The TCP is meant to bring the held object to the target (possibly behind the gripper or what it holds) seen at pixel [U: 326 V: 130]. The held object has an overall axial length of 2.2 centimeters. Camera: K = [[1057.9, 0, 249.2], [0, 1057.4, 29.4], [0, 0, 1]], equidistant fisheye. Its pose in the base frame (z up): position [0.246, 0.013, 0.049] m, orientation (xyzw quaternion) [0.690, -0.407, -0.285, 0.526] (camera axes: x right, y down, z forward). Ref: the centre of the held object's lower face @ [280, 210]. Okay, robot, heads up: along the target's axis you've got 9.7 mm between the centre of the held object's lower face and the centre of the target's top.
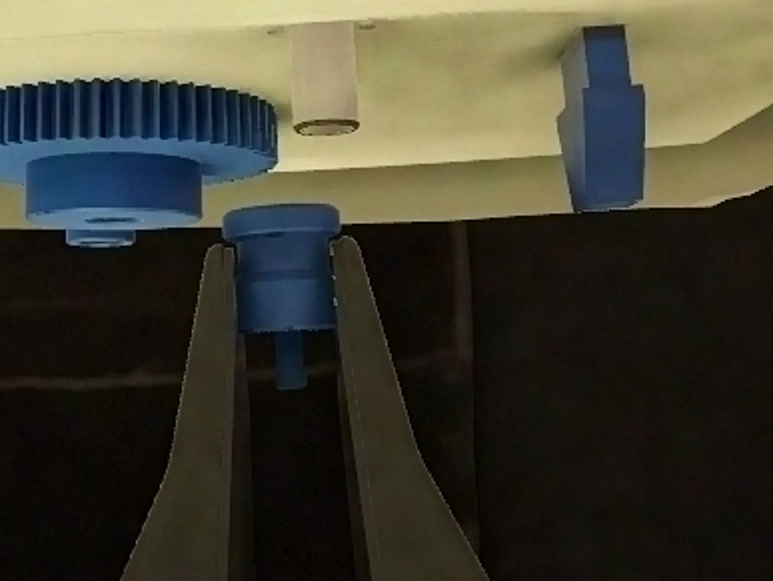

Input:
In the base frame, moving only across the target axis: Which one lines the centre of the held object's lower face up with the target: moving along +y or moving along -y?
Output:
-y

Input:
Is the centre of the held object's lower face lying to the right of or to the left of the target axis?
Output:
Left

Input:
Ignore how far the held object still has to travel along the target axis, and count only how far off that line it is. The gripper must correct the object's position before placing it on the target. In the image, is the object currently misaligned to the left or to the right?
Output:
To the left

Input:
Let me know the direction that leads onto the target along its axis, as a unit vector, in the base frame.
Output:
[0.00, 0.00, -1.00]

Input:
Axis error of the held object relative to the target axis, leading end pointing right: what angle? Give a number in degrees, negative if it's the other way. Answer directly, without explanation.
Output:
-1

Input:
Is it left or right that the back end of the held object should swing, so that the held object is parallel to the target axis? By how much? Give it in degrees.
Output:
Left, 1°

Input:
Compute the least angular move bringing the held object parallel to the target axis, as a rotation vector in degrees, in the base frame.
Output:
[-1, -1, 0]

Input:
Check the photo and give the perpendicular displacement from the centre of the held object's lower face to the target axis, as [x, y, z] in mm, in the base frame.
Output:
[5.1, -4.2, 0.0]

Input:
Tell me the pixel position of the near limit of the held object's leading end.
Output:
[278, 202]

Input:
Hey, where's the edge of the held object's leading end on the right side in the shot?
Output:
[339, 206]

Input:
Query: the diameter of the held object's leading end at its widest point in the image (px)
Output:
117 px

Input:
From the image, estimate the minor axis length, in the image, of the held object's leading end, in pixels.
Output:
15 px

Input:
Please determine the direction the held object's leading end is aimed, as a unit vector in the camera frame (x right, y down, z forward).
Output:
[-0.05, -0.95, 0.30]

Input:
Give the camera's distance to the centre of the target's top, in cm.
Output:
13.3 cm

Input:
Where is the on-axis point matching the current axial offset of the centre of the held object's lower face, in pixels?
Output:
[330, 206]

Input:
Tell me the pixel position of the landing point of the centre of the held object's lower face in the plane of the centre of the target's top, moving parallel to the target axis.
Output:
[277, 135]
